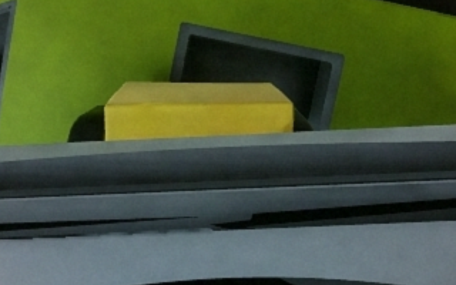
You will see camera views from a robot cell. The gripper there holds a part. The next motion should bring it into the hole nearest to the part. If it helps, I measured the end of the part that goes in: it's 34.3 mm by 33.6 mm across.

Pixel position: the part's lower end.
(199, 153)

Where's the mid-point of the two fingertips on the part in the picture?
(198, 140)

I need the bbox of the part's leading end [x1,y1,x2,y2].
[124, 81, 275, 223]

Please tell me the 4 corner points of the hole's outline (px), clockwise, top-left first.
(189, 33), (336, 63), (302, 201), (160, 173)

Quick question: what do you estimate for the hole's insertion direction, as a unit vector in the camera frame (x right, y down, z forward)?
[0.00, -0.17, 0.98]

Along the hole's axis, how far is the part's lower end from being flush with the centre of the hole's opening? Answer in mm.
Hard to tell when looking along the axis: about 0 to 12 mm. A side view would settle it.

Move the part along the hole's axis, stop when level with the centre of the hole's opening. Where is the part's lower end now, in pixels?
(199, 147)

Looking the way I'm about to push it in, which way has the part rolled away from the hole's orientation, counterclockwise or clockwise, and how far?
Counterclockwise, 11°.

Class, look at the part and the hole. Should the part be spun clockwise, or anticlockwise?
clockwise

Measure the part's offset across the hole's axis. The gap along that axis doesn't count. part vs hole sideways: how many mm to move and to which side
11.2 mm, right

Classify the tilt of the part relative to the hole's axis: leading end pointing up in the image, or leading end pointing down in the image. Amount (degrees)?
1° down

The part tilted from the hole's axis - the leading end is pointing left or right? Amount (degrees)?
1° left

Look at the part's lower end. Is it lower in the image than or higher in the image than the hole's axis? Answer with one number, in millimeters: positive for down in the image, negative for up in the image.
+6.8

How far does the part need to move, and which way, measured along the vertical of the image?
6.8 mm toward the top
